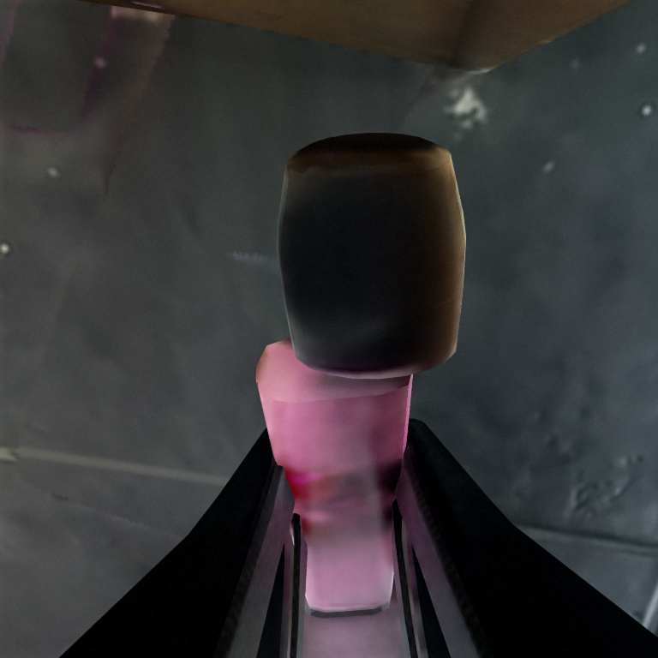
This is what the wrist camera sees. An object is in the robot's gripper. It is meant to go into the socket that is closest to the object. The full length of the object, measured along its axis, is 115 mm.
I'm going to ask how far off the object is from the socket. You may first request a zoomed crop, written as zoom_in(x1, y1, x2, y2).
zoom_in(200, 380, 470, 650)
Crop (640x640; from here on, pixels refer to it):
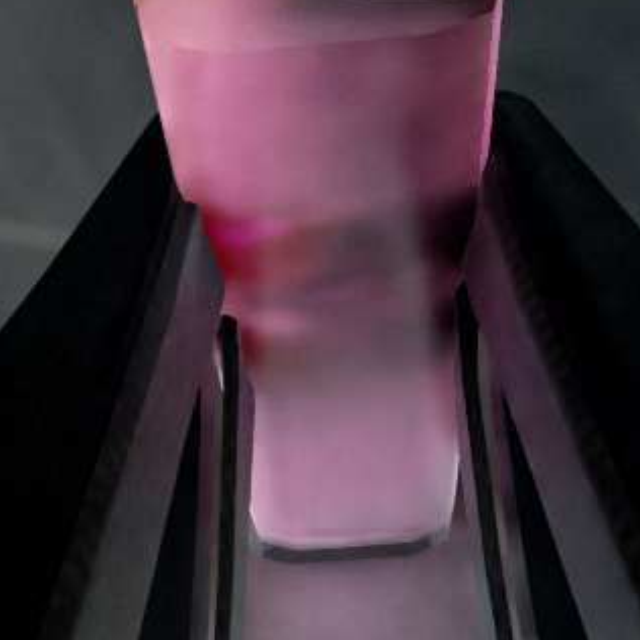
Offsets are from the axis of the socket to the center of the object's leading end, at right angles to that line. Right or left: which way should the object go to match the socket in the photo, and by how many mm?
Left, 0.6 mm
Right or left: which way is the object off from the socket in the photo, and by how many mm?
Right, 0.6 mm
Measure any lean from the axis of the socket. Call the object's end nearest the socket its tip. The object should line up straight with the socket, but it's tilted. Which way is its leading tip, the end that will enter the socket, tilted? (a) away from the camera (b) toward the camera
a
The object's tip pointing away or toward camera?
away
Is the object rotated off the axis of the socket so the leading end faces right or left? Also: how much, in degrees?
right, 1°
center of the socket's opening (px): (345, 494)
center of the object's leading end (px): (351, 489)
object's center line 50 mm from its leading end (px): (334, 256)
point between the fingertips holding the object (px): (332, 175)
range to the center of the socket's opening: 15.2 cm
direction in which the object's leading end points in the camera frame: [0.05, 0.67, 0.74]
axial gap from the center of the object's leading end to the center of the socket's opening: 1.1 mm
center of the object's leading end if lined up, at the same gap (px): (345, 489)
